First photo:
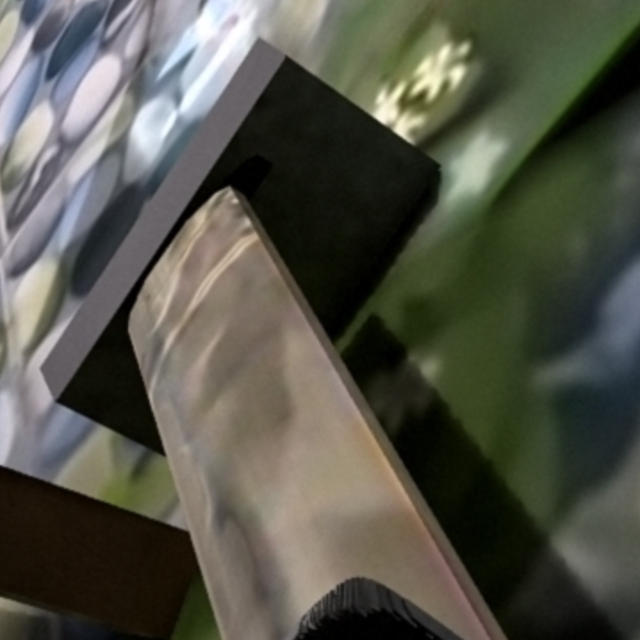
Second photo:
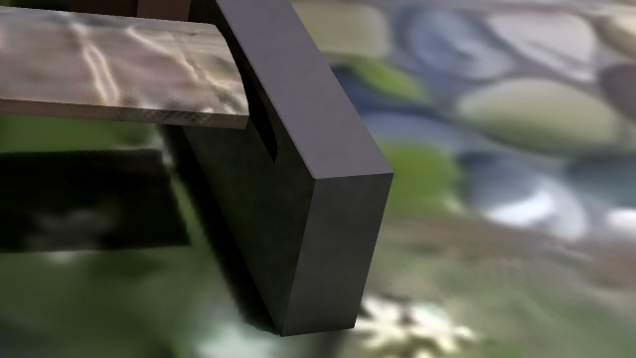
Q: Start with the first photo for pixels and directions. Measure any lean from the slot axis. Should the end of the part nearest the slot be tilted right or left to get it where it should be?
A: left
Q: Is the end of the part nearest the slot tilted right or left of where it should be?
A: right
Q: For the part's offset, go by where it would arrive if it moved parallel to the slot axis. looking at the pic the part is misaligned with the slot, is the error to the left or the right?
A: to the left
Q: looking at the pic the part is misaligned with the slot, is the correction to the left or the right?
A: to the right
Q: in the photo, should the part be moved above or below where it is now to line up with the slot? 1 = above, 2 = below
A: 1
